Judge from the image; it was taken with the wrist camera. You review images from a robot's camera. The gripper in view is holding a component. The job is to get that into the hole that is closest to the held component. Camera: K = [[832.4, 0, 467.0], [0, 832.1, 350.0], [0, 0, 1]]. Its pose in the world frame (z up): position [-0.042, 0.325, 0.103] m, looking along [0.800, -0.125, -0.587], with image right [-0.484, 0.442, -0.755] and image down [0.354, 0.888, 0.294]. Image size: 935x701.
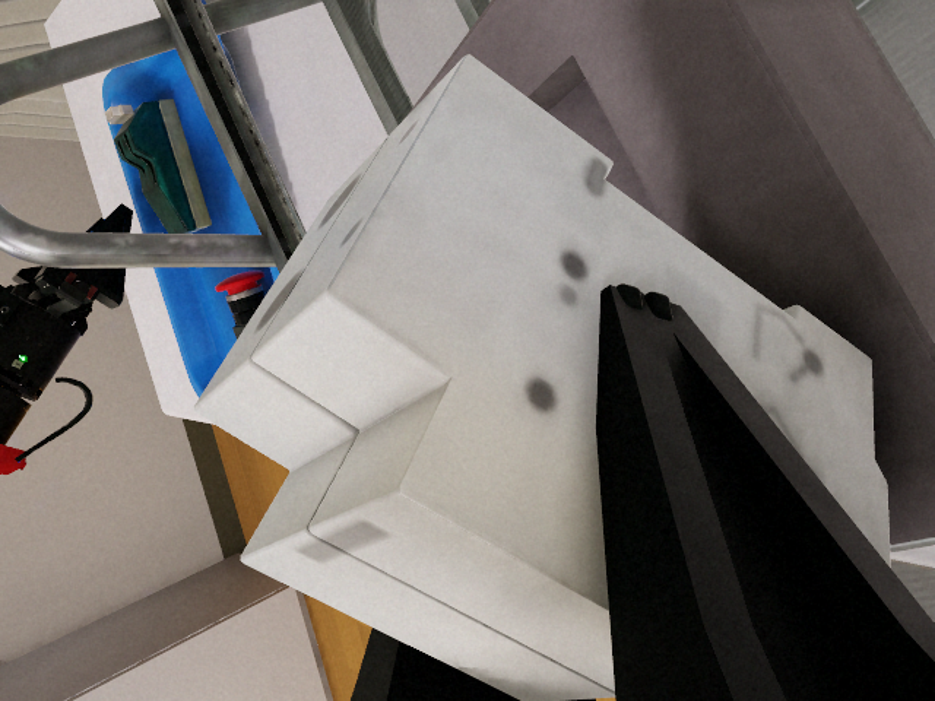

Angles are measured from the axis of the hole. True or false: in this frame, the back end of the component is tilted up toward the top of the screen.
False

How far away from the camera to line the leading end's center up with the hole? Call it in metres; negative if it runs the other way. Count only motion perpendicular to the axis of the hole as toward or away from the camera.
0.0252

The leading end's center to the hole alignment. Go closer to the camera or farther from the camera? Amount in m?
0.0252 m farther

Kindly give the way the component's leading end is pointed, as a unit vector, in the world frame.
[0.06, -0.65, -0.75]

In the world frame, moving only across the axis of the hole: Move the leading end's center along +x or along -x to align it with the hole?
+x

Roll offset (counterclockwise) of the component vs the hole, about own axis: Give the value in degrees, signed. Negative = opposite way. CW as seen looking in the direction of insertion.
-1

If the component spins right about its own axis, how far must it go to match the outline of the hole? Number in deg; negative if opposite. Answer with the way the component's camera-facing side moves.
-1

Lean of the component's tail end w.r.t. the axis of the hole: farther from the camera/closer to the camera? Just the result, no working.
closer

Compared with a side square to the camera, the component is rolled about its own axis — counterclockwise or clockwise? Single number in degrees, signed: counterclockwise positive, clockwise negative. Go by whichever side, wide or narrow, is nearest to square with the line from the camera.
-32

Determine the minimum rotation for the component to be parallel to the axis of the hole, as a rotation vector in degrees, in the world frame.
[41, 4, 0]

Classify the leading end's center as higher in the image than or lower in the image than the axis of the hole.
higher

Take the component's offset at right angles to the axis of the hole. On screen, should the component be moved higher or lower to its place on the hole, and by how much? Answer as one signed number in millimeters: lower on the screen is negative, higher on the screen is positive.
-2.3 mm

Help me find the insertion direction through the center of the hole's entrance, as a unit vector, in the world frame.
[0.00, 0.00, -1.00]
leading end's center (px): [597, 275]
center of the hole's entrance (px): [601, 289]
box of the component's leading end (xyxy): [331, 41, 871, 429]
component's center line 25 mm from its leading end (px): [563, 429]
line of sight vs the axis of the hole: 44°
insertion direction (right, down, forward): [0.75, -0.29, 0.59]
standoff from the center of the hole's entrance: 0.0257 m
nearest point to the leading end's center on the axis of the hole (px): [495, 330]
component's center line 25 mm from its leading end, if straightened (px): [456, 326]
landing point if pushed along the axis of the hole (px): [709, 235]
